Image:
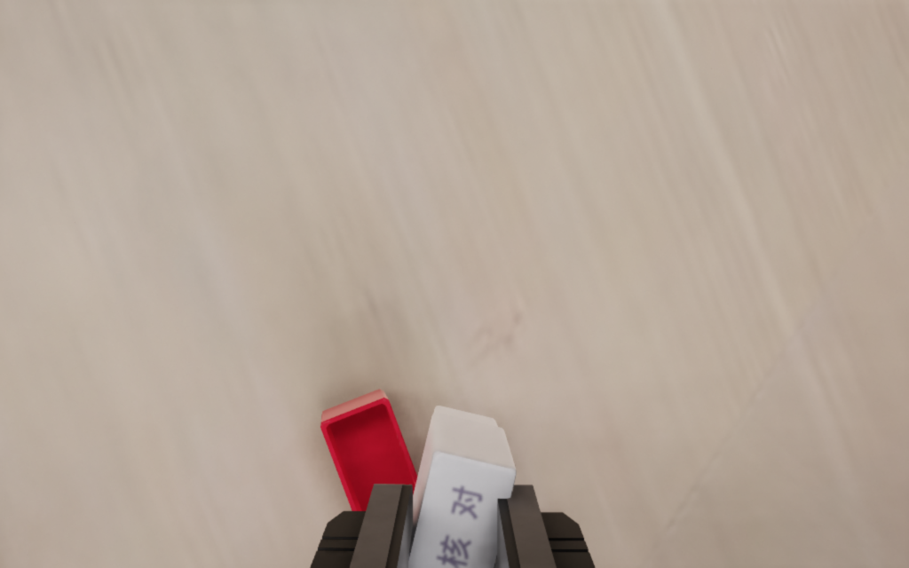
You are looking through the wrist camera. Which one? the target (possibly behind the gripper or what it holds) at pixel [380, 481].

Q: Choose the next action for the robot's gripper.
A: Swing the held part's back end 7° right, pivoting on its leading end. Turn it 34° counterclockwise, as seen from its back end. Move the held part 16.3 mm left. Then guide it straight in.
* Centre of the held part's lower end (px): [449, 482]
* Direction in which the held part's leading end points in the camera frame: [-0.01, 0.03, 1.00]

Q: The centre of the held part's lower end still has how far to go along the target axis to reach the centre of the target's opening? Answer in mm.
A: Can't tell exactly when looking along the axis: roughly 0 to 10 mm. A look from the side would help.
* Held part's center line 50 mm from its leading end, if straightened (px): [486, 539]
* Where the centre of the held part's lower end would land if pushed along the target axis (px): [447, 478]
